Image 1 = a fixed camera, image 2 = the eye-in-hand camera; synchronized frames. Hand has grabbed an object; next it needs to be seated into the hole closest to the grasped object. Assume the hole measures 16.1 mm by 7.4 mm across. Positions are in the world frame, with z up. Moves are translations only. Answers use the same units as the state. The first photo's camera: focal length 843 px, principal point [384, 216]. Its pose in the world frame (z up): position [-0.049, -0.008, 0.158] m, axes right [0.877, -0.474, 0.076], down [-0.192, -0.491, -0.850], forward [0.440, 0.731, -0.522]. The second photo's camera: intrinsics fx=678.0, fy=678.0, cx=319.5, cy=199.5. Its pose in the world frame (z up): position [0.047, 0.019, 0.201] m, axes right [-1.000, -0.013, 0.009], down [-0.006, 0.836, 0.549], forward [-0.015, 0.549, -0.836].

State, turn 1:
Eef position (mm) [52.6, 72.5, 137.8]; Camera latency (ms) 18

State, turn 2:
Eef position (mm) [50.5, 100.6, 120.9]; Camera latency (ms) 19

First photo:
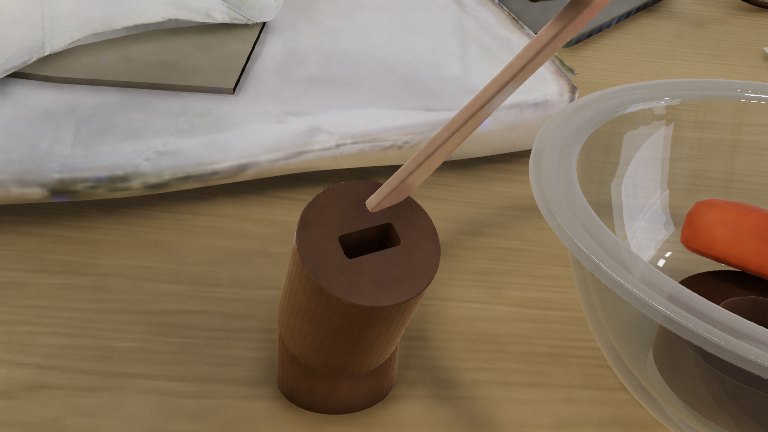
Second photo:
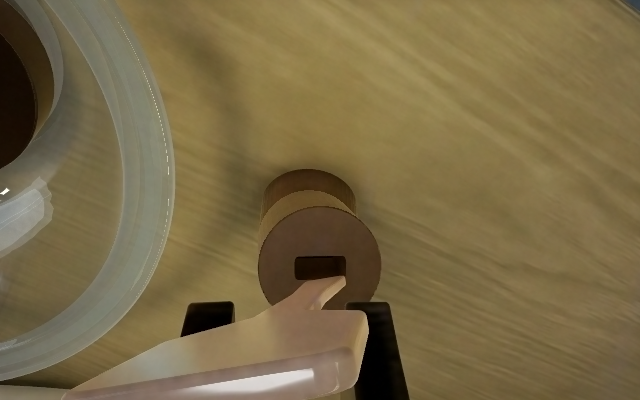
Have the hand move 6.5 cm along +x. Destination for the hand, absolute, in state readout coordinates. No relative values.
[115.5, 100.6, 120.9]
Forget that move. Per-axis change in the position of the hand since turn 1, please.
[-2.1, 28.1, -16.9]
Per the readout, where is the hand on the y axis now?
100.6
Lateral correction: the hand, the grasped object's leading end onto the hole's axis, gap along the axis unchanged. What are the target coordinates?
[50.5, 100.0, 120.6]
